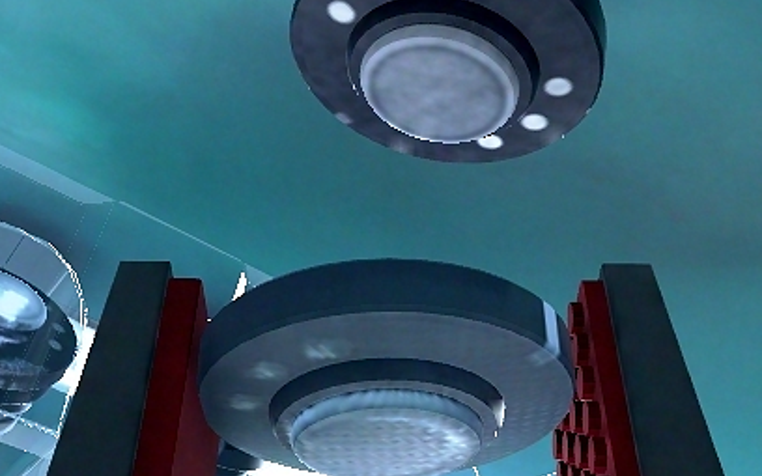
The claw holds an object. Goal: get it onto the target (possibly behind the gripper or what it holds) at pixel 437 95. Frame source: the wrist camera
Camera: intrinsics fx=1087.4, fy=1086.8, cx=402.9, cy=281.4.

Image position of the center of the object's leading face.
(385, 358)
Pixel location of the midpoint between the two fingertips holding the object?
(386, 358)
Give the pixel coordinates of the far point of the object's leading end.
(370, 435)
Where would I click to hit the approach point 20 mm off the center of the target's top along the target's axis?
(406, 240)
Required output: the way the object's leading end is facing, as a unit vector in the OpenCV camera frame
[-0.02, -0.84, 0.54]
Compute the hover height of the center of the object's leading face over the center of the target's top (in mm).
32.8 mm
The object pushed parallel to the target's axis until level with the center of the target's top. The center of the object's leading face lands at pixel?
(438, 106)
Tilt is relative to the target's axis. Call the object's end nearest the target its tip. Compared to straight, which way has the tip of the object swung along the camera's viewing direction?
Away from the camera
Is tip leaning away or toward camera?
away
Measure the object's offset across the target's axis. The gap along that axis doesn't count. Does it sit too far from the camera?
Yes.
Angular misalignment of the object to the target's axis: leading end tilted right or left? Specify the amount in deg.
Left, 11 deg
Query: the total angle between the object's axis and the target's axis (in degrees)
11 deg
